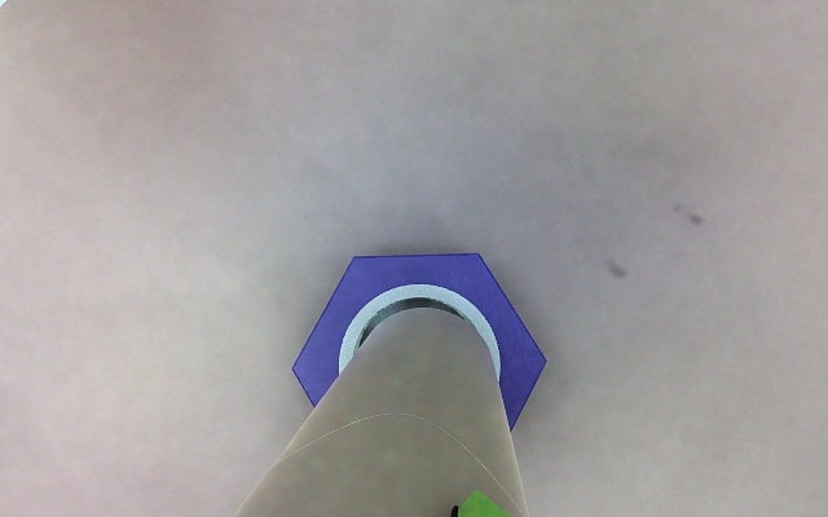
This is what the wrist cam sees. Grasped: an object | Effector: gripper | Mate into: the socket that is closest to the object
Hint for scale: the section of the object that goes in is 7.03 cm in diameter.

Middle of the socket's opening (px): (419, 364)
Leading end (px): (426, 369)
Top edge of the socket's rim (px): (419, 297)
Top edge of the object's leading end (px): (423, 306)
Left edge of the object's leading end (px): (361, 365)
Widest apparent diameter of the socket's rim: 137 px
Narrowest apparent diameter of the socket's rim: 134 px
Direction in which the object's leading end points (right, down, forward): [0.12, -0.25, 0.96]
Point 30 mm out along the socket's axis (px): (421, 372)

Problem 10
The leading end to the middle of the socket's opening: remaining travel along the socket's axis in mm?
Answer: Can't tell exactly from nearly end-on: about 8 to 36 mm. A side view would help.
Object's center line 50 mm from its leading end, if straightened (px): (431, 385)
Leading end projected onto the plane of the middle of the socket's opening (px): (425, 366)

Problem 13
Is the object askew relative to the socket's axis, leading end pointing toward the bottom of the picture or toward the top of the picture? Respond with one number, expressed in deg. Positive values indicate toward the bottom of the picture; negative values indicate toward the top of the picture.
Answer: -19.8

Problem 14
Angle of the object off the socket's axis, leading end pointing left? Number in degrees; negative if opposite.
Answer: -7.8
